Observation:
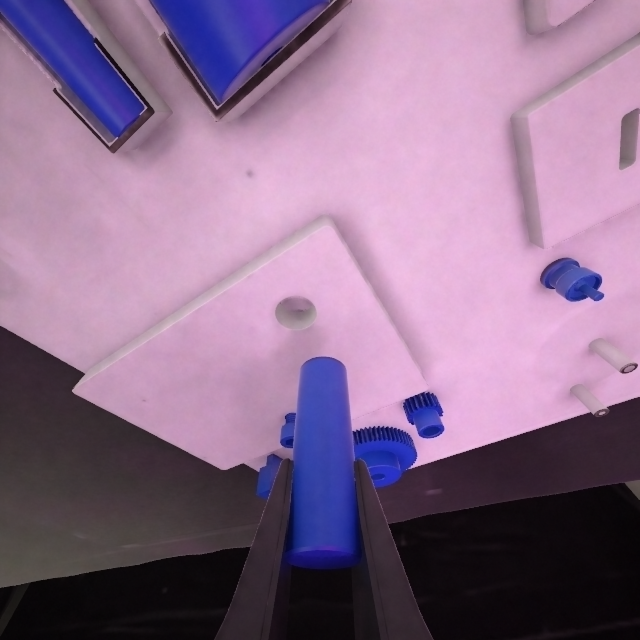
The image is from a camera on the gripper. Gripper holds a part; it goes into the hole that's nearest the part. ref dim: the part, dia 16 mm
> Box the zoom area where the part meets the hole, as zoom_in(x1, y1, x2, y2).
zoom_in(130, 230, 510, 610)
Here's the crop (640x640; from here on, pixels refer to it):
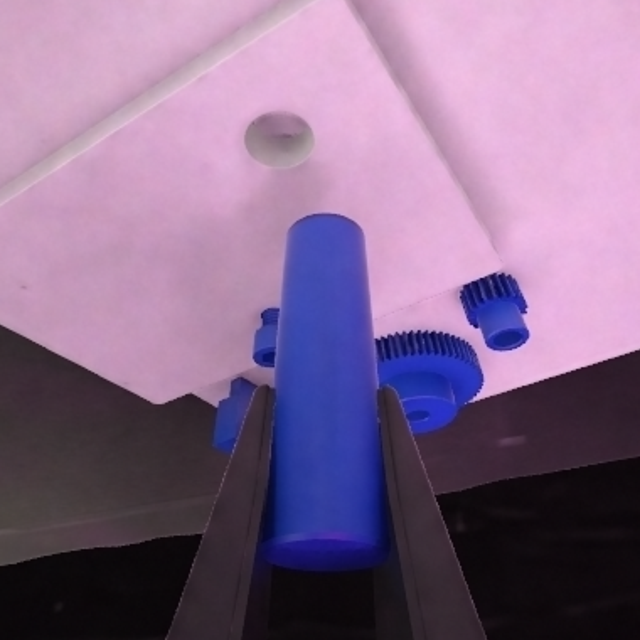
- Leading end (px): (325, 239)
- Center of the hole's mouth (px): (279, 141)
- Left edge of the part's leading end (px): (285, 238)
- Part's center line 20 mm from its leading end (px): (325, 329)
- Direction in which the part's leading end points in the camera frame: [0.01, -0.61, 0.79]
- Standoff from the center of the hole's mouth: 29 mm
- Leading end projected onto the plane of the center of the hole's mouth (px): (318, 153)
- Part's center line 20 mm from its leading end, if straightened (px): (332, 328)
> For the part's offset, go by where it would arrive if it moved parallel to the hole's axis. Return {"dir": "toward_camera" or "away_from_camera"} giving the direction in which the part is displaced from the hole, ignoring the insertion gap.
{"dir": "away_from_camera"}
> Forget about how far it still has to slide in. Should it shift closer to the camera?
Yes
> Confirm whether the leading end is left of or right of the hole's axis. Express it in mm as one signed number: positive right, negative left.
10
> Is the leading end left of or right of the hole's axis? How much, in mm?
10 mm right
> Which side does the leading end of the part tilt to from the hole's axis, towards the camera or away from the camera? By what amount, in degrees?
1 degree towards
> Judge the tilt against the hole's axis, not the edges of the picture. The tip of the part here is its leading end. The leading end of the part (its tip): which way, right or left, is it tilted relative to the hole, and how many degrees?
Right, 3°
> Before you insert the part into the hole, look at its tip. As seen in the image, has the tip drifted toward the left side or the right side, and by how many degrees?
The right side, 3 degrees
